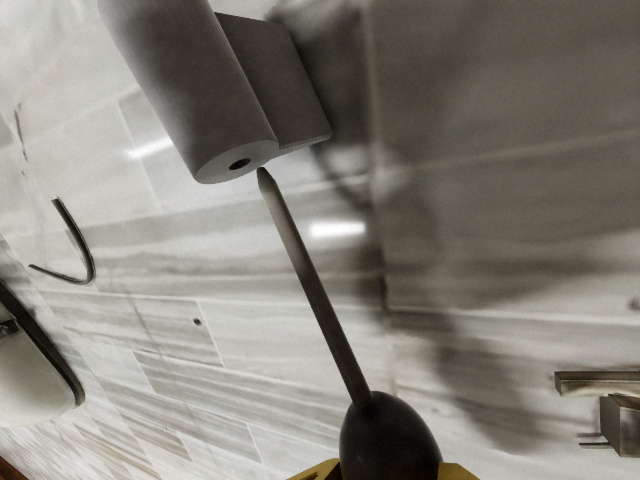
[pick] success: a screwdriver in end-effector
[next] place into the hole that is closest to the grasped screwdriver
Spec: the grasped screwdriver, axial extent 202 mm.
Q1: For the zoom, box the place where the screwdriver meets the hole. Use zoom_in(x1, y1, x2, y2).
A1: zoom_in(210, 140, 310, 240)
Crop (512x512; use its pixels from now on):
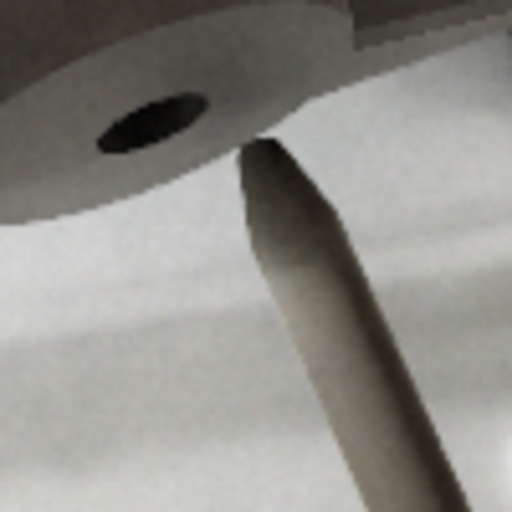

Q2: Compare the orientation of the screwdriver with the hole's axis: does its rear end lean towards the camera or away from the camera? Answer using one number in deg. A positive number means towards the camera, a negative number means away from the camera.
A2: 15.1

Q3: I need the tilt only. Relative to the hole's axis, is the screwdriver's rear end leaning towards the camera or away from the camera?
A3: Towards

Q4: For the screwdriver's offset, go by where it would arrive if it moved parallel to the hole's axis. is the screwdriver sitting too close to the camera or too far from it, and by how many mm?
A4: too far from the camera, 5 mm

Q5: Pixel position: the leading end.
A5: (258, 151)

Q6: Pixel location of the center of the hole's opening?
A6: (154, 124)

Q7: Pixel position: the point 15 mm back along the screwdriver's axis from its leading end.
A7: (345, 349)

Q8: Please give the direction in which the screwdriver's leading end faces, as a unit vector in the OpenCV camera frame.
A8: [-0.41, -0.91, 0.10]

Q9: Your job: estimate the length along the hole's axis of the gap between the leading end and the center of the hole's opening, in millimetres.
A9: 3 mm

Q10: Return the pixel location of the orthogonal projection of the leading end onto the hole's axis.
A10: (177, 167)

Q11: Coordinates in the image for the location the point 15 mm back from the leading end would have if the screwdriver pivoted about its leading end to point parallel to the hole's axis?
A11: (364, 352)

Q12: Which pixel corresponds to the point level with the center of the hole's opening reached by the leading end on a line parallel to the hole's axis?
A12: (237, 111)
